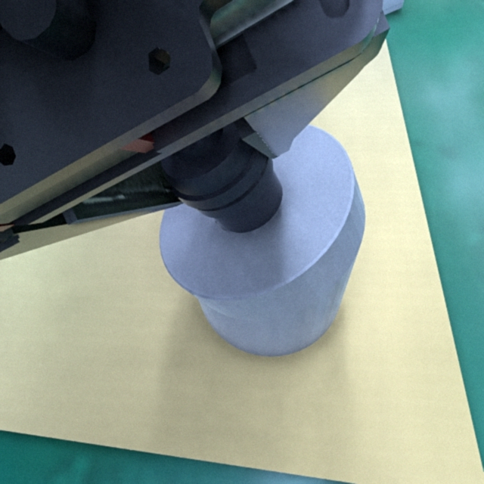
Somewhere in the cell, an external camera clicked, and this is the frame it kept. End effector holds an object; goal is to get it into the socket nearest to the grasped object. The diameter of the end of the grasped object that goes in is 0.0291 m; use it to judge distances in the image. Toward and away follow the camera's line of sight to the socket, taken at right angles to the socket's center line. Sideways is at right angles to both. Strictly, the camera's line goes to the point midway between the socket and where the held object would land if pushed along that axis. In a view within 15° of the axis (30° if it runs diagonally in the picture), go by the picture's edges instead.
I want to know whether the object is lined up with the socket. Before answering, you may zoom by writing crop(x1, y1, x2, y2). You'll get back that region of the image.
crop(140, 90, 340, 290)
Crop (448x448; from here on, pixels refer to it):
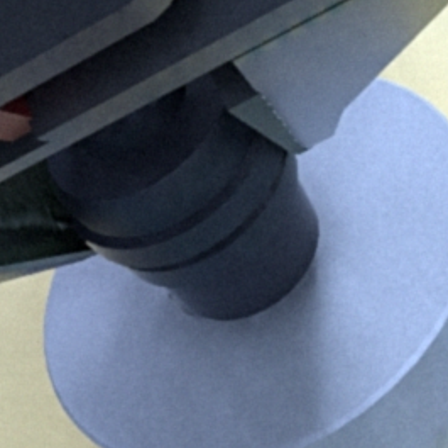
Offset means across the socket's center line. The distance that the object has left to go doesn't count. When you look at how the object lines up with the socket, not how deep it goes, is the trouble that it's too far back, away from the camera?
No
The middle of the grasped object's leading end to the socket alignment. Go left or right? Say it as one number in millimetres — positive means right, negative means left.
-0.8
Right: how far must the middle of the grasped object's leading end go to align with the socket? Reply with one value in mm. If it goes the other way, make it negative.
-0.8
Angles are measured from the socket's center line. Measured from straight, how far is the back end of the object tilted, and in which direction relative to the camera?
3.4°, toward the camera
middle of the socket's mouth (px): (236, 247)
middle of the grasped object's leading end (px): (241, 247)
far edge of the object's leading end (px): (207, 201)
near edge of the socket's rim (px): (274, 298)
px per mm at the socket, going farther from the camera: 3.9
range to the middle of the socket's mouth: 14.7 cm
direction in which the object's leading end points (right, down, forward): [0.43, 0.43, 0.79]
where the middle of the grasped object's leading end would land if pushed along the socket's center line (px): (249, 258)
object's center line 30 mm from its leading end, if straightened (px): (154, 129)
